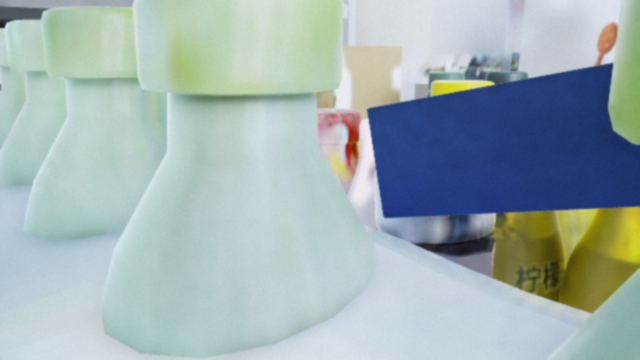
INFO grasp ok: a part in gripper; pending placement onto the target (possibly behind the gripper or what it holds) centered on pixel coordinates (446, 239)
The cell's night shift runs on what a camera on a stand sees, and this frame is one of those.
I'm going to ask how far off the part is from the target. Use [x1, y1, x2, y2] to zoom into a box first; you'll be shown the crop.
[340, 120, 540, 320]
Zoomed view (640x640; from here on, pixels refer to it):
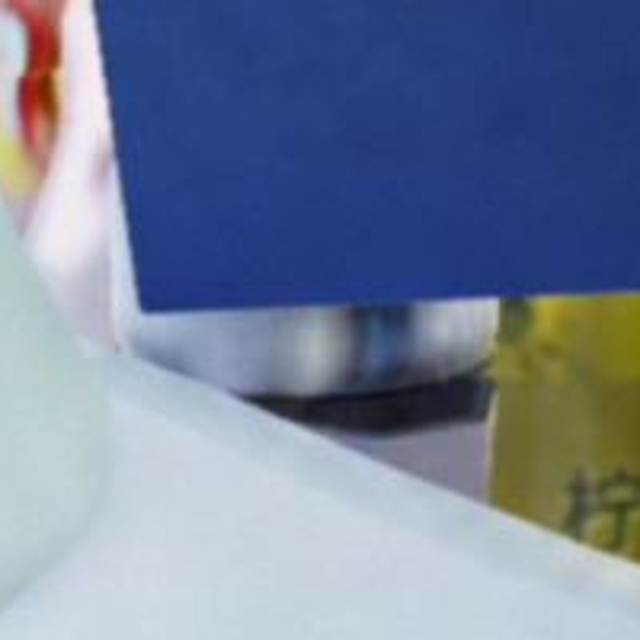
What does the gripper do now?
Swing the part's upper end 4.3° right and 2.4° to the near side, pivoting on its lower end. Shift the part 3 mm right and 2 mm to the near side. Then slide it straight on.
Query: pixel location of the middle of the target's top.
[339, 381]
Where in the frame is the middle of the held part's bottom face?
[302, 346]
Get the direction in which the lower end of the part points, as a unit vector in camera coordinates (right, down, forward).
[0.06, 0.98, 0.17]
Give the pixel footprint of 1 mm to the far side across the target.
3.9
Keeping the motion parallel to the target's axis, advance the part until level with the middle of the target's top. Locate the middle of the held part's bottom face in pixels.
[300, 372]
